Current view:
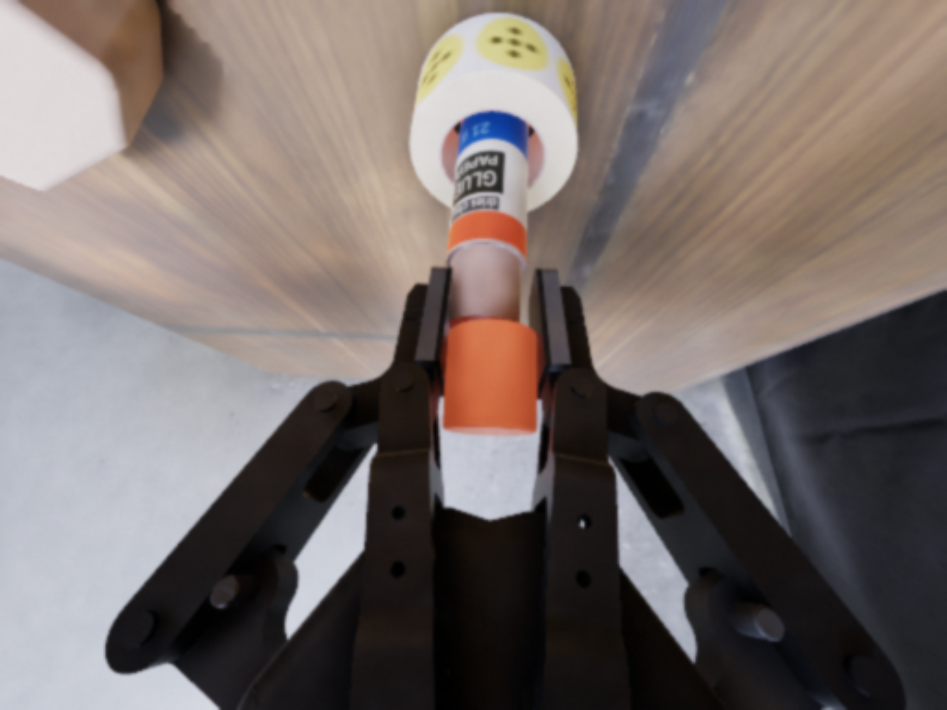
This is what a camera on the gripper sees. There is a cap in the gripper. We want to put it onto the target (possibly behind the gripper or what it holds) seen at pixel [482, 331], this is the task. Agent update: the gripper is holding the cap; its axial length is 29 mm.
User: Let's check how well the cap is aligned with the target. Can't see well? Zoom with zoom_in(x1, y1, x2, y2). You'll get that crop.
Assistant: zoom_in(380, 290, 610, 520)
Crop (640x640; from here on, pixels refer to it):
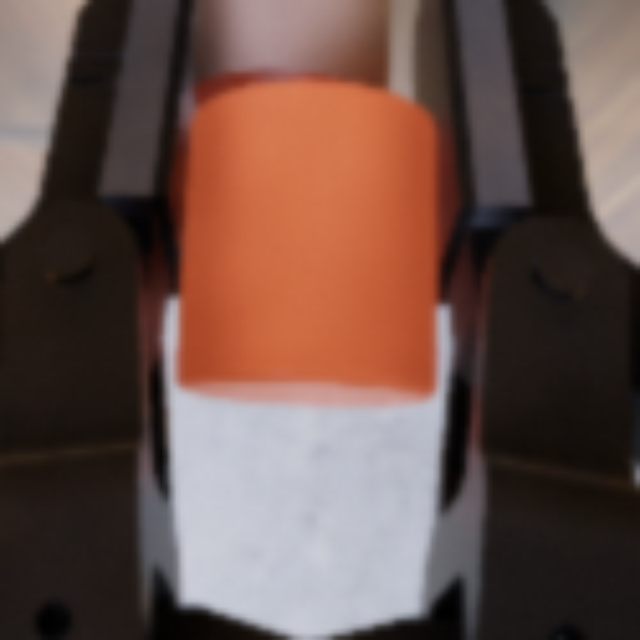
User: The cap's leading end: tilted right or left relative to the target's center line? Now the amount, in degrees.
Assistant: Left, 1 degree
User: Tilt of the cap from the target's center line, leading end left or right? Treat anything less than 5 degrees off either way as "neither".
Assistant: neither
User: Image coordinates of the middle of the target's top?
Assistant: (284, 113)
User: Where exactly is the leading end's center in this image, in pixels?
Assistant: (312, 130)
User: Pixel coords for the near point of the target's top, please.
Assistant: (285, 69)
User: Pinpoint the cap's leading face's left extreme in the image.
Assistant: (191, 126)
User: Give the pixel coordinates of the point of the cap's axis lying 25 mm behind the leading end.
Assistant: (306, 359)
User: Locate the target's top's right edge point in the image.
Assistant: (389, 119)
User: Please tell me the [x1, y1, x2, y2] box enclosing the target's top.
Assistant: [180, 69, 389, 149]
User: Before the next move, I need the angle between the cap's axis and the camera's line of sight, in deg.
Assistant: 69 degrees
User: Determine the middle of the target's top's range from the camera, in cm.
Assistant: 10.8 cm
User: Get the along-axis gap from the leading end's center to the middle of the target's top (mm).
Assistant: 3.1 mm
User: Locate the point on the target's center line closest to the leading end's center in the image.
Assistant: (283, 138)
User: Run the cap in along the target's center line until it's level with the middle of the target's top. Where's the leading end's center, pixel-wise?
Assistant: (313, 104)
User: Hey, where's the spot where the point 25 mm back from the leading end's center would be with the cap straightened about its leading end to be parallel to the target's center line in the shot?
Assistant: (300, 359)
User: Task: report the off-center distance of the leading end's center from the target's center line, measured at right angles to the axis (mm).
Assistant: 4.5 mm
